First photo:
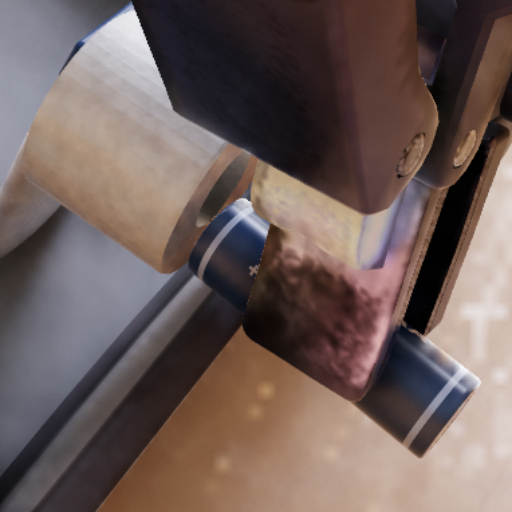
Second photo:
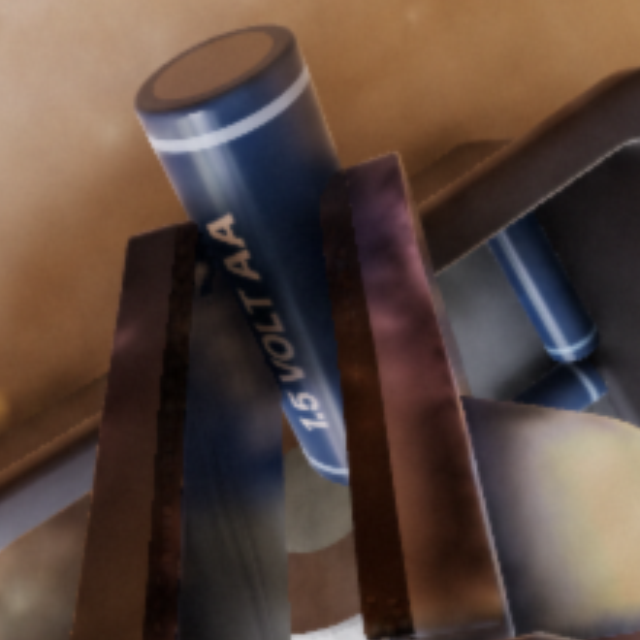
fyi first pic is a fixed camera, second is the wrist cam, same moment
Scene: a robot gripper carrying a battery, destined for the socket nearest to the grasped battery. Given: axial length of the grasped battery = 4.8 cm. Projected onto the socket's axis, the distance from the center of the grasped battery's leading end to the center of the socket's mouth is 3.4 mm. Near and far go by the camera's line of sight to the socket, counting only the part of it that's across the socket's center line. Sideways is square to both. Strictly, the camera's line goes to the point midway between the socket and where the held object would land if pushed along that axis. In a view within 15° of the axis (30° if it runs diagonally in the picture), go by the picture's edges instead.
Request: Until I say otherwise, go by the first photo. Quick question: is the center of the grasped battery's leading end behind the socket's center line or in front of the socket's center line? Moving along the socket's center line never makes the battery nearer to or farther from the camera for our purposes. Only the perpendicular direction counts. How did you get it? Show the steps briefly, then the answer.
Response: The first photo: leading end at (212, 230), socket at (223, 189)
The second photo: leading end at (367, 437), socket at (315, 489)
Let g be the gap along the axis, d the offset away from the first photo's camera, and s the offset downward in the first photo
s ≈ 6.6 mm
In the first photo it looks 2.2 mm out along the axis: 0.98 g + 0.21 d = 2.2
In the second photo it looks 0.7 mm out along the axis: 0.71 g + 0.65 d + 0.27 s = 0.7
Solving: g = 3.4 mm, d = -5.4 mm
So: In front
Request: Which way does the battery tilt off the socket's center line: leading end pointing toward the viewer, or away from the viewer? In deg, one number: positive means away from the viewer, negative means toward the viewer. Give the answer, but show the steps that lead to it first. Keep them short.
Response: If it were straight, the battery would be seen about 79° from end-on
It's seen about 71° from end-on
Its tail end leans 79 - 71 = 8° toward the viewer, so its leading end points away from the viewer
So: 8
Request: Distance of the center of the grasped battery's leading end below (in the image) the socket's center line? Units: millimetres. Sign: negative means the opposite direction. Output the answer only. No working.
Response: 6.6
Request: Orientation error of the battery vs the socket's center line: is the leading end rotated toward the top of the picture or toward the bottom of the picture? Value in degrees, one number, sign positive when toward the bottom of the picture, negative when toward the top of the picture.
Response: -4
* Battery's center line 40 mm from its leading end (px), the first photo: (409, 387)
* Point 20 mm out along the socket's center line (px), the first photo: (323, 256)
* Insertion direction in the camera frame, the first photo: [-0.82, -0.55, 0.14]
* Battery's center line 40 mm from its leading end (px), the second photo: (241, 145)
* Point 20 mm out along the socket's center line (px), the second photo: (230, 377)
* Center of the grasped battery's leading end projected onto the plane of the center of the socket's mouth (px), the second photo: (379, 456)
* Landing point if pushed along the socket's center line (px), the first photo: (194, 218)
